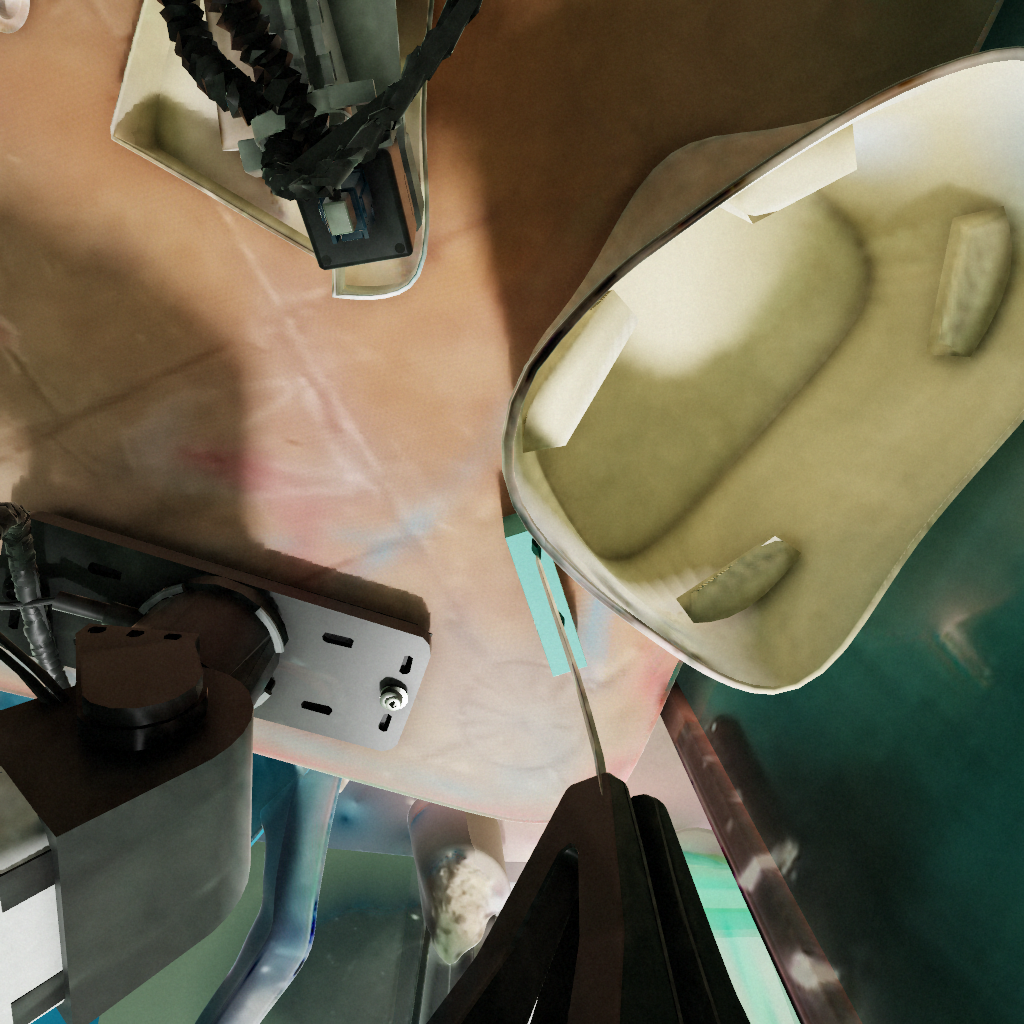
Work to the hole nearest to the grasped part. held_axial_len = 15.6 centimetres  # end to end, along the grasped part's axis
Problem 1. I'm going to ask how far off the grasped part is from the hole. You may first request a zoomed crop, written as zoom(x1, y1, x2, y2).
zoom(470, 490, 570, 590)
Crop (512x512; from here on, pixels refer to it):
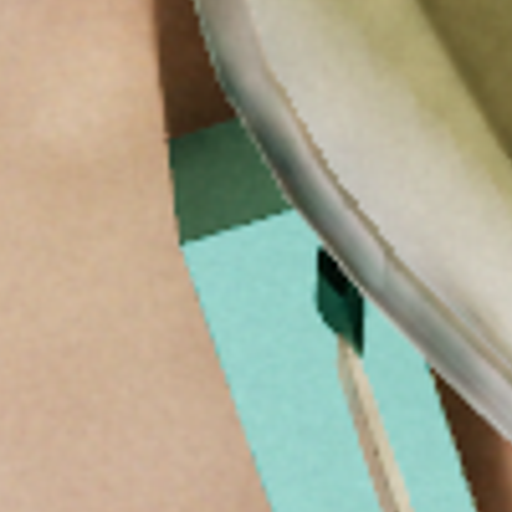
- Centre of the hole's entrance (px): (340, 302)
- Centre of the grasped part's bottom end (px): (348, 364)
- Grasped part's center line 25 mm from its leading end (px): (382, 481)
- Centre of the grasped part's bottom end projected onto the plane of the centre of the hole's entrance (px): (320, 252)
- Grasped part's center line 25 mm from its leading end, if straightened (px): (379, 489)
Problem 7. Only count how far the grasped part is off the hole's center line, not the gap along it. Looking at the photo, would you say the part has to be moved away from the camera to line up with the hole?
Yes
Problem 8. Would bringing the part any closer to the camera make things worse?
Yes
